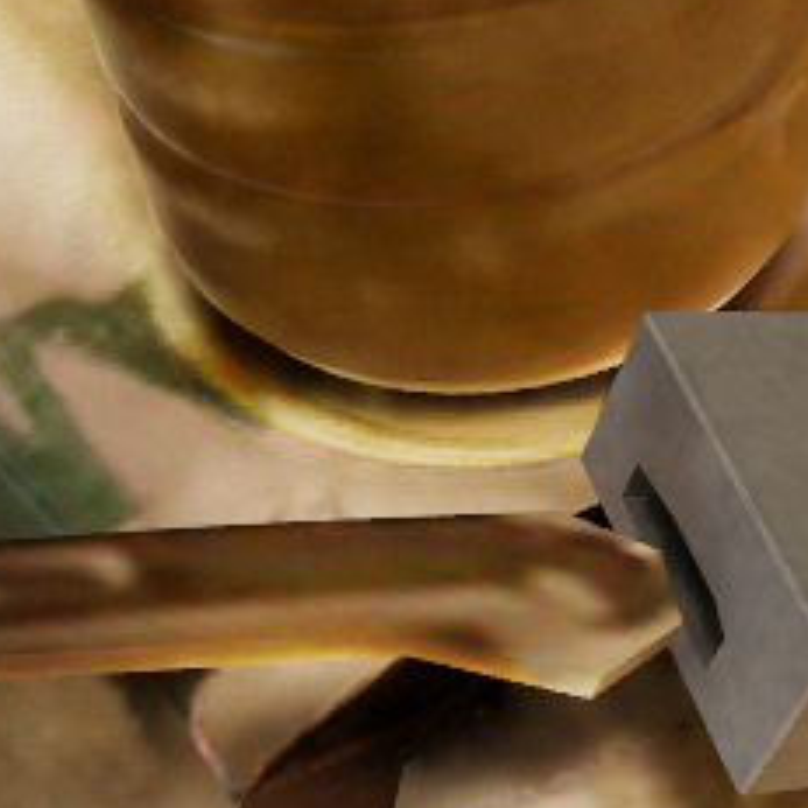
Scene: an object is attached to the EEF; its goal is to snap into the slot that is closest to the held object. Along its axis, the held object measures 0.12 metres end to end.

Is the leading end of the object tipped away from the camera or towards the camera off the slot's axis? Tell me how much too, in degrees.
0°
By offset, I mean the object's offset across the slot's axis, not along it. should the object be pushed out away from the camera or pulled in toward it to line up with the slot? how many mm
pushed out away from the camera, 1 mm
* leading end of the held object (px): (671, 591)
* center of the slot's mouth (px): (672, 559)
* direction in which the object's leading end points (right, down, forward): [0.91, -0.06, 0.41]
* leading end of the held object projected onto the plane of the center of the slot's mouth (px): (683, 590)
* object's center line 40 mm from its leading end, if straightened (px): (186, 625)
